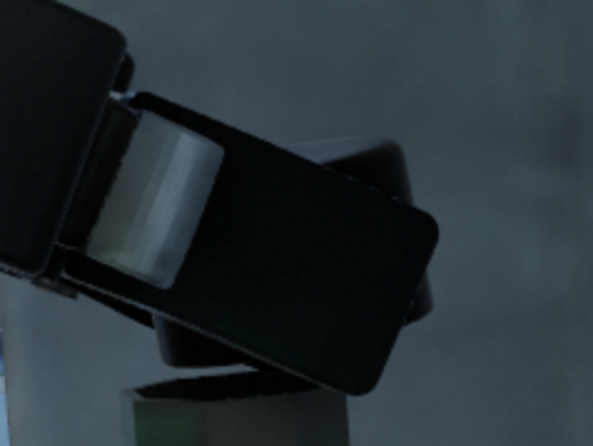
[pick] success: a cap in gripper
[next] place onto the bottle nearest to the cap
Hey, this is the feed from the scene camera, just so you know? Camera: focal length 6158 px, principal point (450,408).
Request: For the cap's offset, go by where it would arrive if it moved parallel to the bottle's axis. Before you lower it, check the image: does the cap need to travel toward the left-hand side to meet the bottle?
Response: Yes
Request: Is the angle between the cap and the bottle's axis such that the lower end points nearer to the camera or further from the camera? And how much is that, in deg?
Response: 1 degree further
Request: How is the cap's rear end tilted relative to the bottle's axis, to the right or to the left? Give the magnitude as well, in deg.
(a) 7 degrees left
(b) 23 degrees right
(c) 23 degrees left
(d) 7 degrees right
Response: a
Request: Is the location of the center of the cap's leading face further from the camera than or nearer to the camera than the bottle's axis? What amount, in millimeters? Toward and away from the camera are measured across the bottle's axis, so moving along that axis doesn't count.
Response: Can't tell exactly from this view: probably between 3.0 mm nearer and 8.0 mm further. A closer look or another angle would help.
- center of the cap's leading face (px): (298,337)
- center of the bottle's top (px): (231,384)
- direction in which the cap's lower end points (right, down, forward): [0.18, 0.97, 0.14]
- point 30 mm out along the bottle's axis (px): (214,115)
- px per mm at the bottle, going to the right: 9.0
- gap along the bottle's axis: 4.7 mm
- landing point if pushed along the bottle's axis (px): (301,379)
